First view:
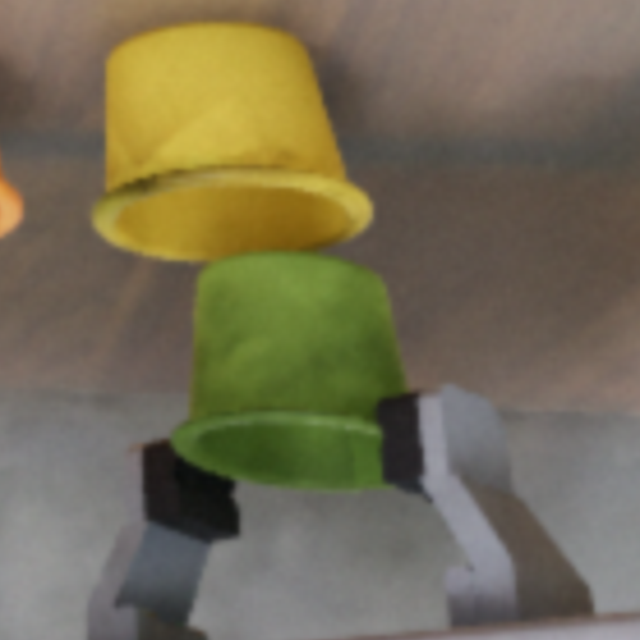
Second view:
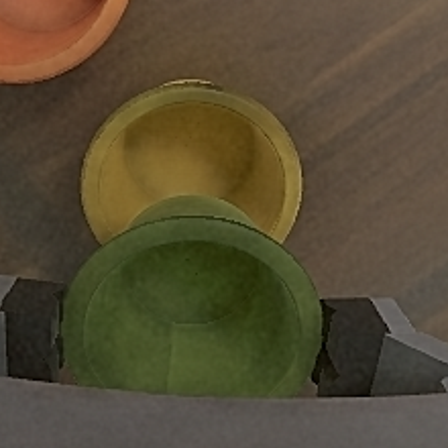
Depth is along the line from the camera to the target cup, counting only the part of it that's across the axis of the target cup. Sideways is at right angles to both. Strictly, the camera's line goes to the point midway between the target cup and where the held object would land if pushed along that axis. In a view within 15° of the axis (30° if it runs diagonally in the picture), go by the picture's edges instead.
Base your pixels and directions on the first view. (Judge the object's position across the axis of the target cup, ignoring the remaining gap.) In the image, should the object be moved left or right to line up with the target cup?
Left
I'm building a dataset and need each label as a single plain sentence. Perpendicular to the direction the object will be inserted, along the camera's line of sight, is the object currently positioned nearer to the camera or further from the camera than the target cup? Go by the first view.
It is positioned further from the camera.
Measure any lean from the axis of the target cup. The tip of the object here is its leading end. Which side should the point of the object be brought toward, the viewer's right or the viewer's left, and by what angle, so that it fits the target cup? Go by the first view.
The viewer's left, 4°
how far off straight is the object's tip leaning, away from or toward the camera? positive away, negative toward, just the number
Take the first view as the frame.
+3°
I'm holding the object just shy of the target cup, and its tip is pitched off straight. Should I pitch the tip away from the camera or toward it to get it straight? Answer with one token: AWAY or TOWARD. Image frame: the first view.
TOWARD
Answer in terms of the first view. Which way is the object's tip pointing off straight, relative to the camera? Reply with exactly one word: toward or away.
away
